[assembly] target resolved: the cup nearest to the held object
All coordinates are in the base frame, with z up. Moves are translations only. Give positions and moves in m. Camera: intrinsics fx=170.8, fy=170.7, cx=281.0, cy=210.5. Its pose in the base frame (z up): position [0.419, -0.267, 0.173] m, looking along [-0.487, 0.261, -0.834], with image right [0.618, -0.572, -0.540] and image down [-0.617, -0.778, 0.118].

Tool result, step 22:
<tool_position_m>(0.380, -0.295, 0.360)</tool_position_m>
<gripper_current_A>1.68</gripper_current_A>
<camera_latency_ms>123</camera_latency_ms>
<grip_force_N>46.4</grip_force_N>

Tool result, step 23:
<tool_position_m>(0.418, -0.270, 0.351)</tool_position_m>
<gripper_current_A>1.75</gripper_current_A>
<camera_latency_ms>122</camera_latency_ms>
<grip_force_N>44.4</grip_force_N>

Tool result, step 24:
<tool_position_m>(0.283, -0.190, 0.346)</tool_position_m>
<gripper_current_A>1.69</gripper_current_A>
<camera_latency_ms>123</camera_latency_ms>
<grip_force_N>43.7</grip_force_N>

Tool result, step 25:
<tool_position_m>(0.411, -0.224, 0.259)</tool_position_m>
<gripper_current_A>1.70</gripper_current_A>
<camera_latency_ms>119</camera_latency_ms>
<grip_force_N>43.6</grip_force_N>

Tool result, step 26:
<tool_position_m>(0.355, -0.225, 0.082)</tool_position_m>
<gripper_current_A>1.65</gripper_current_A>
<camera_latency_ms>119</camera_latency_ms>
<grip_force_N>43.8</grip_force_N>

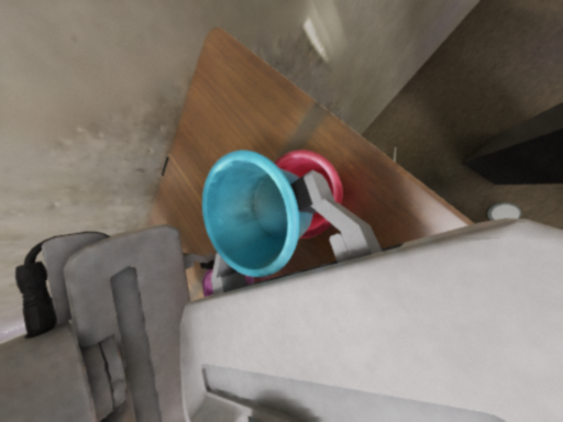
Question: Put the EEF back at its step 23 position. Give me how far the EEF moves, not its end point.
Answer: (0.063, -0.045, 0.269)

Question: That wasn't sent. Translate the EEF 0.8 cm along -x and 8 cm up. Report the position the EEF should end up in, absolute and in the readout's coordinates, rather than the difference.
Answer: (0.347, -0.225, 0.162)
